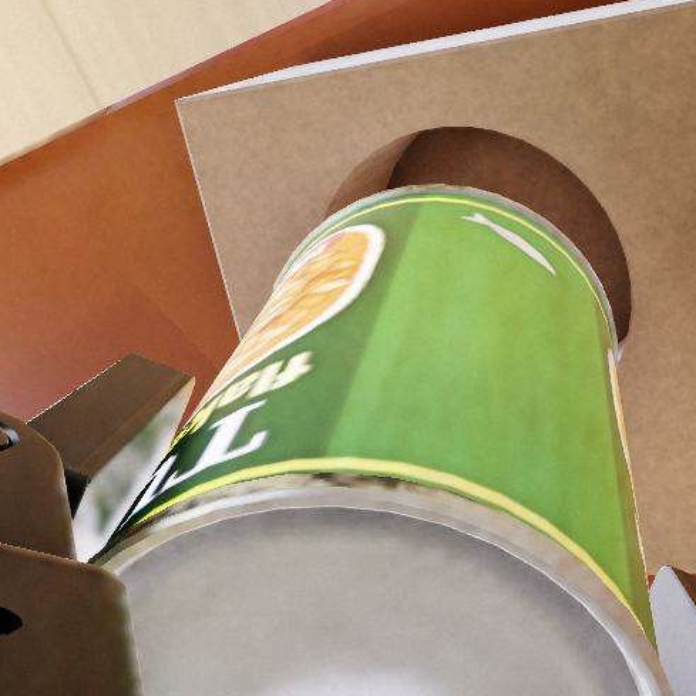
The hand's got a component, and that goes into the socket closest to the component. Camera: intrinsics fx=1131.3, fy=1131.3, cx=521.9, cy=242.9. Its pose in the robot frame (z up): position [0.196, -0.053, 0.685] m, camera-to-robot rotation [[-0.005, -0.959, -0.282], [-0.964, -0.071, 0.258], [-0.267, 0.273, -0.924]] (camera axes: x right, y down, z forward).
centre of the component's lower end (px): (440, 354)
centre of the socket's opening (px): (467, 290)
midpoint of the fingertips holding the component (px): (399, 550)
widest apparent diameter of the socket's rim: 331 px
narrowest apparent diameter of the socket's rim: 297 px
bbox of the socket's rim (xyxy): [316, 126, 631, 441]
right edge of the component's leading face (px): (617, 354)
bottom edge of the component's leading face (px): (444, 510)
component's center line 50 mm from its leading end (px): (400, 532)
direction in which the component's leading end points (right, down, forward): [0.02, -0.30, 0.95]
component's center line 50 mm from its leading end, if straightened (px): (289, 518)
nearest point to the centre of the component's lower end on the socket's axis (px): (432, 325)
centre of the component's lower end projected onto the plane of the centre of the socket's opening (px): (474, 317)

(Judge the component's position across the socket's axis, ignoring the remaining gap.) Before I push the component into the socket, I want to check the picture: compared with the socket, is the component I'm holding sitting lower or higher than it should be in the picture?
lower

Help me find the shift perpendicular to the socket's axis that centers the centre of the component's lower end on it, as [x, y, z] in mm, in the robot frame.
[4.6, 1.1, 0.0]

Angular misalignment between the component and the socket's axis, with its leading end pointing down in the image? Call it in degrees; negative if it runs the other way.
-1

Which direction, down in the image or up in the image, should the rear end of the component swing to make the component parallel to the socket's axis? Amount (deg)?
up, 1°

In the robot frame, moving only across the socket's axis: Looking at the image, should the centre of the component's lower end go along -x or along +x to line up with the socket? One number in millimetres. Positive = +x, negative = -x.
5

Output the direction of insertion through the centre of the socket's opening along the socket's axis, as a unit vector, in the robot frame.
[0.00, 0.00, -1.00]

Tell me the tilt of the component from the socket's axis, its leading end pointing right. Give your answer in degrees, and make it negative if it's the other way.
-15
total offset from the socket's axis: 5 mm
